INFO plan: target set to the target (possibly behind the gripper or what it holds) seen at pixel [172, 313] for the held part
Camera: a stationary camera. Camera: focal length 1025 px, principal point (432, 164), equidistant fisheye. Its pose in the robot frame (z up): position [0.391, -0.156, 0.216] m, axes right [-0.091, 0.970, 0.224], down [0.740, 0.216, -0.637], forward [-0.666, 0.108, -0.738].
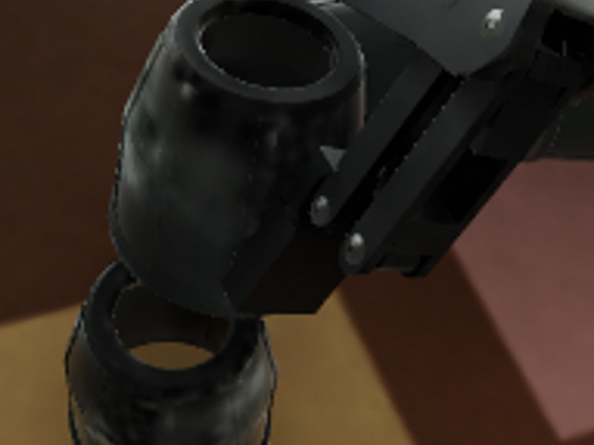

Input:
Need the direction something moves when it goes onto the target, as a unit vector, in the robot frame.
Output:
[0.00, 0.00, -1.00]
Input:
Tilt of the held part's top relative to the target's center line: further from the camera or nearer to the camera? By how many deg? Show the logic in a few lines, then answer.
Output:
If it were straight, the held part would be seen about 37° from end-on
It's seen about 44° from end-on
Its top leans 44 - 37 = 7° further from the camera, so its lower end points nearer to the camera
=> further, 7°
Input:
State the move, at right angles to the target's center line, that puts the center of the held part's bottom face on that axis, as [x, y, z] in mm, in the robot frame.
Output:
[18.7, -6.1, 0.0]
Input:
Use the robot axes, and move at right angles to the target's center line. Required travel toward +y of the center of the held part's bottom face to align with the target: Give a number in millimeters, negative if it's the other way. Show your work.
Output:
Move to the right ≈ -9.1 mm, along [-0.16, 0.99, 0.00]
Move further from the camera ≈ -17.4 mm, along [-0.99, -0.16, 0.00]
y: -9.1 × 0.99 + -17.4 × -0.16 = -6.2 mm
=> -6.2
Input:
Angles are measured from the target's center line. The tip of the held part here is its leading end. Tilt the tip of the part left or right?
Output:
Right
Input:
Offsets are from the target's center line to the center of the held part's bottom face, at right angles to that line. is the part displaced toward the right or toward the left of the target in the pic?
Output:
toward the right
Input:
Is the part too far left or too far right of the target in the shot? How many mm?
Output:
Right, 9.1 mm
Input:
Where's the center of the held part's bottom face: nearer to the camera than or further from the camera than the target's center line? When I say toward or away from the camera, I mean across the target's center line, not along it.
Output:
further
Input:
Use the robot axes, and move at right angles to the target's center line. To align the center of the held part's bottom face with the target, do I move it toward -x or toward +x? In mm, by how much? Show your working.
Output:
Move to the right ≈ -9.1 mm, along [-0.16, 0.99, 0.00]
Move further from the camera ≈ -17.4 mm, along [-0.99, -0.16, 0.00]
x: -9.1 × -0.16 + -17.4 × -0.99 = 18.7 mm
=> +x, 18.7 mm
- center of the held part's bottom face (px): (225, 225)
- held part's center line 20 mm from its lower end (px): (241, 152)
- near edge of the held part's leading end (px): (221, 319)
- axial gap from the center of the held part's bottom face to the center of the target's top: 6.3 mm
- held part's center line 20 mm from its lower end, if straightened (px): (233, 161)
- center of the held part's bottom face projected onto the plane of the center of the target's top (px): (223, 244)
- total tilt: 8°
